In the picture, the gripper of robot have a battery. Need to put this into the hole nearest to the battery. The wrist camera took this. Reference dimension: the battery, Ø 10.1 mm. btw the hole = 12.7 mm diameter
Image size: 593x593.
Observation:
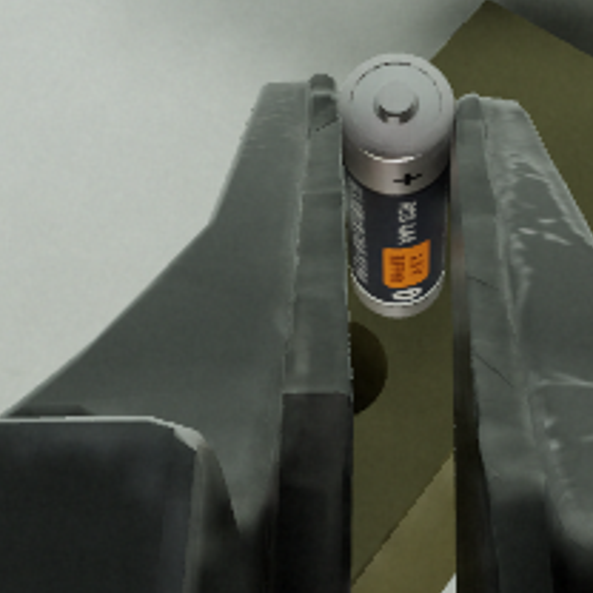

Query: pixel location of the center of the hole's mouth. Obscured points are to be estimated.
(333, 368)
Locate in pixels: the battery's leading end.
(397, 273)
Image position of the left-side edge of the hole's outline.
(278, 373)
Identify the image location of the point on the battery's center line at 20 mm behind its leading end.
(396, 203)
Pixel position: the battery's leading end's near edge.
(401, 319)
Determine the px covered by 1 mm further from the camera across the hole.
8.0
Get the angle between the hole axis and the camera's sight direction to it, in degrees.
27
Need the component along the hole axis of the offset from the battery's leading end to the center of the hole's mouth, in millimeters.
20.9
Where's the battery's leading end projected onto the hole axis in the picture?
(323, 276)
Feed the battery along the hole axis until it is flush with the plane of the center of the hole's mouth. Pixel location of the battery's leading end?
(401, 365)
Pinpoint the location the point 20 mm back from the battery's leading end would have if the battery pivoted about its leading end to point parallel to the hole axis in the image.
(393, 168)
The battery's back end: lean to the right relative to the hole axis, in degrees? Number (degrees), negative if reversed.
0
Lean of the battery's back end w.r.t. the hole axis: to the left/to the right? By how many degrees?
0 deg
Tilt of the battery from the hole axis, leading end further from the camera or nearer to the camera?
further
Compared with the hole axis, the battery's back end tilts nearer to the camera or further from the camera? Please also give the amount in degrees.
11 deg nearer
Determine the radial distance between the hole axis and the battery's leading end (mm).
7.9
